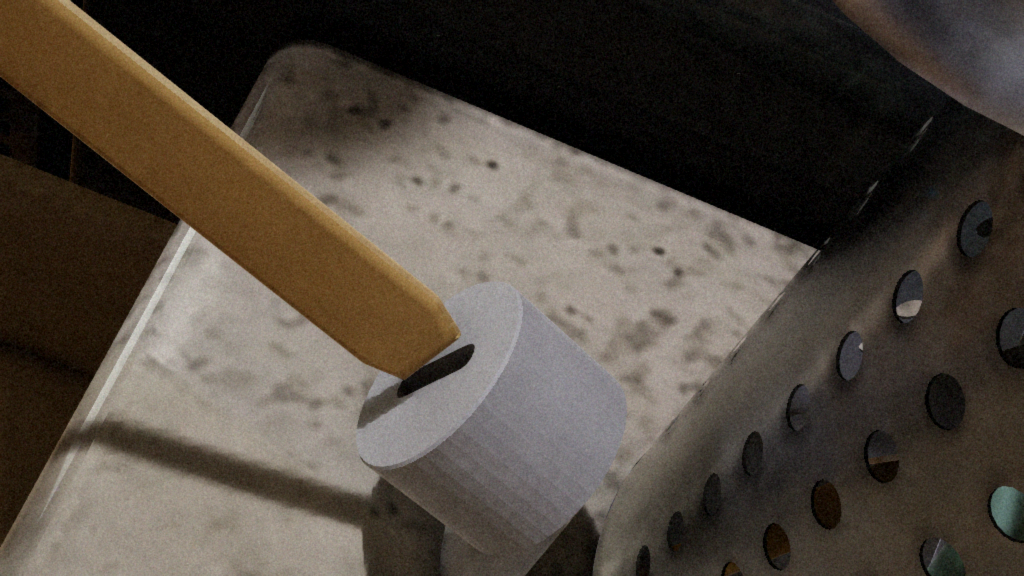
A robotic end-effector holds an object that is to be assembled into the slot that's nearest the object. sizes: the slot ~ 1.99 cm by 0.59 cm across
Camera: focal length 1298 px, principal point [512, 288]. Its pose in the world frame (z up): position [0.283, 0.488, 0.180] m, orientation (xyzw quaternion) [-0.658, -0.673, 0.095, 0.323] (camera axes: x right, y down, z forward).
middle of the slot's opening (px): [435, 370]
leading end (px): [433, 356]
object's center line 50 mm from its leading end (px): [211, 172]
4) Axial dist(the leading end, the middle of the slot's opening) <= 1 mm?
no
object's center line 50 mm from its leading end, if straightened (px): [212, 172]
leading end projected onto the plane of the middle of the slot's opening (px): [444, 366]
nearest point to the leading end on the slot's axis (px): [423, 361]
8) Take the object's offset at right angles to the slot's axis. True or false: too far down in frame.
False
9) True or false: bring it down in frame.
True
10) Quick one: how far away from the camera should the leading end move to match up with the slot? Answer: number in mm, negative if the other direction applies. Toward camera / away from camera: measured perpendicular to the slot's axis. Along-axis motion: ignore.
2
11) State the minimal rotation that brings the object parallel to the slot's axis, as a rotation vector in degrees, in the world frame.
[0, 0, 0]
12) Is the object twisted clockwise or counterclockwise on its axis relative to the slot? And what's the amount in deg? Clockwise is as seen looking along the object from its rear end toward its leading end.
counterclockwise, 16°
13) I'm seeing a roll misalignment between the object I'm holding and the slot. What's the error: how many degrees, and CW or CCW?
16° CCW
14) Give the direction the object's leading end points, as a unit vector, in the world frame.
[0.32, 0.84, -0.45]
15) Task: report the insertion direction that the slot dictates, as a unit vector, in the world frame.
[0.31, 0.83, -0.46]
